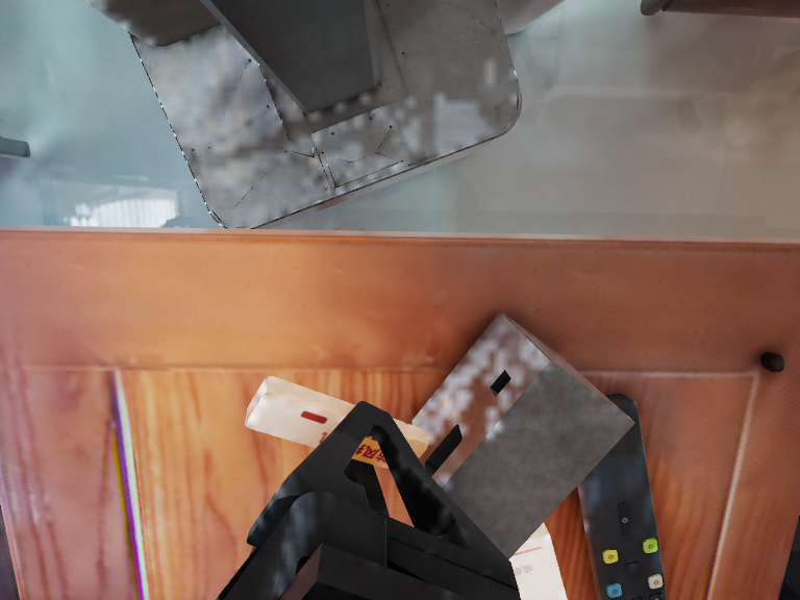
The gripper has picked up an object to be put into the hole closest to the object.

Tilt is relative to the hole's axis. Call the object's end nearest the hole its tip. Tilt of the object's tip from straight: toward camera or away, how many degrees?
Away, 13°

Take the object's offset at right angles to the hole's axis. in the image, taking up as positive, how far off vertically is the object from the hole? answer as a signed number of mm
-6.0 mm

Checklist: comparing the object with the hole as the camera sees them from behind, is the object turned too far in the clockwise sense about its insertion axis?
Yes

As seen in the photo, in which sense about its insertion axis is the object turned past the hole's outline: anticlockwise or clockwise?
clockwise

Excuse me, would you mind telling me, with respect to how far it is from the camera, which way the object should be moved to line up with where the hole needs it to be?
Nearer the camera

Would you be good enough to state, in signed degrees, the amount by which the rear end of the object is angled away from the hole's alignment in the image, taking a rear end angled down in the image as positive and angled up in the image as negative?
+13°

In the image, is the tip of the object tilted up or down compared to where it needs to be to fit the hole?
up
